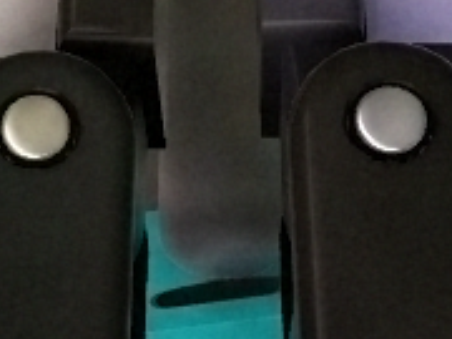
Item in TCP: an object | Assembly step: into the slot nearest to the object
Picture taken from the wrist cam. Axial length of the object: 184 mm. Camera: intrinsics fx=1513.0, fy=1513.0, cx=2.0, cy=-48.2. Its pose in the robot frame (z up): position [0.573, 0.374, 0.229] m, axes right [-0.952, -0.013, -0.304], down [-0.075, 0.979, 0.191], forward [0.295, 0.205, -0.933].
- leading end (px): (224, 273)
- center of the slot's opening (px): (217, 291)
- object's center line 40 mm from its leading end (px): (213, 77)
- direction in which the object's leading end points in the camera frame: [0.13, 0.67, 0.73]
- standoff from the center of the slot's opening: 3.2 mm
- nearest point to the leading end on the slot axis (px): (209, 276)
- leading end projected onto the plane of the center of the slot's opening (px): (231, 288)

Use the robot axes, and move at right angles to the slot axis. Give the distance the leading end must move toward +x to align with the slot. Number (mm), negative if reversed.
+1.8

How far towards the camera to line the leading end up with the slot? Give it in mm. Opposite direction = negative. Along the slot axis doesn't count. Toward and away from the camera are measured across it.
-0.7

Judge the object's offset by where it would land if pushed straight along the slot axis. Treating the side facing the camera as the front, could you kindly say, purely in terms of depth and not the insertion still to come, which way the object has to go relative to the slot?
Toward the back

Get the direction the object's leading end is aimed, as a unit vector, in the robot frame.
[0.04, 0.81, -0.59]

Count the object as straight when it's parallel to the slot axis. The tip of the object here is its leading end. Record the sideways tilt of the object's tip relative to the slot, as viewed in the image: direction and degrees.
Left, 12°

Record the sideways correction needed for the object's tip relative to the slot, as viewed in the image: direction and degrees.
Right, 12°

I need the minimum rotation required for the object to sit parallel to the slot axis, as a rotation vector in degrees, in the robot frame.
[1, 9, 13]

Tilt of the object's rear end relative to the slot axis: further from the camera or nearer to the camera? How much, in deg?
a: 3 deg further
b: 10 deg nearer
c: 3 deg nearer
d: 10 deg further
b

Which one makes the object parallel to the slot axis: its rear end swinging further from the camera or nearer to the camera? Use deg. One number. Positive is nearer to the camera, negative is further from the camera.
-10

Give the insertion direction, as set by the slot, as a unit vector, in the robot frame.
[-0.23, 0.80, -0.56]
